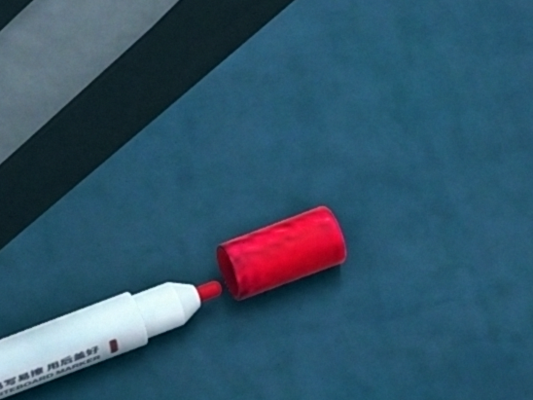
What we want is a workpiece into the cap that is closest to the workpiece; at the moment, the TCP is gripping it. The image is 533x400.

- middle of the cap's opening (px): (228, 273)
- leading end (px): (220, 286)
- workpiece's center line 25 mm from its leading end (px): (133, 319)
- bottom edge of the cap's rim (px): (237, 297)
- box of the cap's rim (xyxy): [217, 248, 238, 297]
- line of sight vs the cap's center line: 76°
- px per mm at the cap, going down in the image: 3.8
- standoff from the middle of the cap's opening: 3.1 mm
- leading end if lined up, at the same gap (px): (217, 277)
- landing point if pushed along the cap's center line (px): (231, 282)
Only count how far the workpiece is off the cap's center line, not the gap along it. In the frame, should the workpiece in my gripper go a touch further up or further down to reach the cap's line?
up
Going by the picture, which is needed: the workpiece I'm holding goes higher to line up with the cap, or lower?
higher
